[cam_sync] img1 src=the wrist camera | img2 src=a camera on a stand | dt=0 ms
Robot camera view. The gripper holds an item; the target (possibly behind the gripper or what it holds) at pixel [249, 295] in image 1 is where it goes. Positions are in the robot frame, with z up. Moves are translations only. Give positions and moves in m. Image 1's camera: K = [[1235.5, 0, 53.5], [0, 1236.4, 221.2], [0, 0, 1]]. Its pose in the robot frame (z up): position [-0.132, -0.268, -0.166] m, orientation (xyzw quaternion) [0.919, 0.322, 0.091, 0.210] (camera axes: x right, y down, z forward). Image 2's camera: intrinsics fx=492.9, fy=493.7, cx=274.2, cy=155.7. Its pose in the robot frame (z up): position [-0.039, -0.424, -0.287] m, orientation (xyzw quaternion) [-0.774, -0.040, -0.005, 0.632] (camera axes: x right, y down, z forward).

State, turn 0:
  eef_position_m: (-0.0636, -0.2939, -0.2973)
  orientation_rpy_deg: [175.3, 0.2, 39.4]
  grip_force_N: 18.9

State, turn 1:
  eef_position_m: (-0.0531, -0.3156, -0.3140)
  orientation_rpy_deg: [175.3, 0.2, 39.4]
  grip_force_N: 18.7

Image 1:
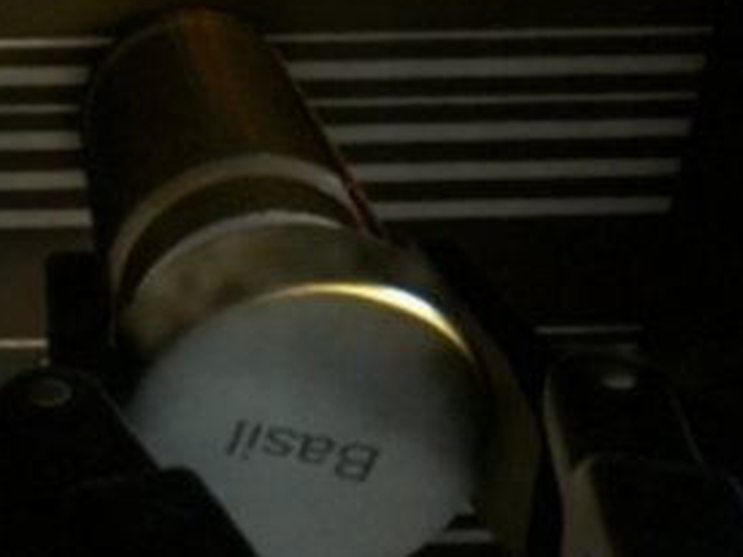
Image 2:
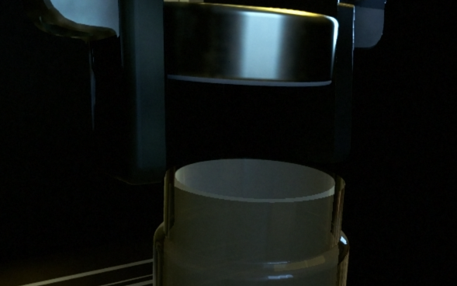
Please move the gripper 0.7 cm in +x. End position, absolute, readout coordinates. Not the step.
(-0.0461, -0.3156, -0.3140)

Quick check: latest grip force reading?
18.7 N
